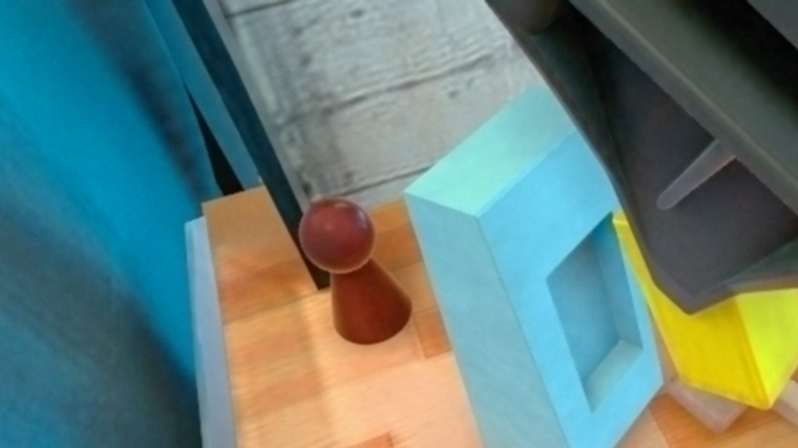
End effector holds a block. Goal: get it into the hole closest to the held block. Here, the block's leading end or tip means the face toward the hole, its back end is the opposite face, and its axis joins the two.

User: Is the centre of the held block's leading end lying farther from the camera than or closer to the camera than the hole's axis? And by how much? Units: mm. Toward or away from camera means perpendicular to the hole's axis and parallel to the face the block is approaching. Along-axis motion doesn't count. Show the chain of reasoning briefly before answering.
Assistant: Leading end at x=678, y=273, hole at x=601, y=319
Gap along the axis ≈ 28.0 mm
Pushed straight in, it lands at x=595, y=246
Its miss has a component of 30.2 px closer to the camera
Scale that way ≈ 1.8 px/mm
Offset = 30.2 / 1.8 = 16.8 mm
=> closer, 16.8 mm
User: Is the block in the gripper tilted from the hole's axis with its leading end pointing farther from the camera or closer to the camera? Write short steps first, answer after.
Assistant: If it were straight, the block would be seen about 63° from end-on
It's seen about 55° from end-on
Its back end leans 63 - 55 = 8° closer to the camera, so its leading end points farther from the camera
=> farther
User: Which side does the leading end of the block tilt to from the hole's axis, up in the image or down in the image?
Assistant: down
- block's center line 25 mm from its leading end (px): x=761, y=290
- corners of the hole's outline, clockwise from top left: x=611, y=209, x=644, y=350, x=591, y=414, x=545, y=278
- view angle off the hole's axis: 59 degrees
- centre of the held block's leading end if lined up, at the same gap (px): x=678, y=349
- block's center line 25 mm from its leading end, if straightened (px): x=764, y=301
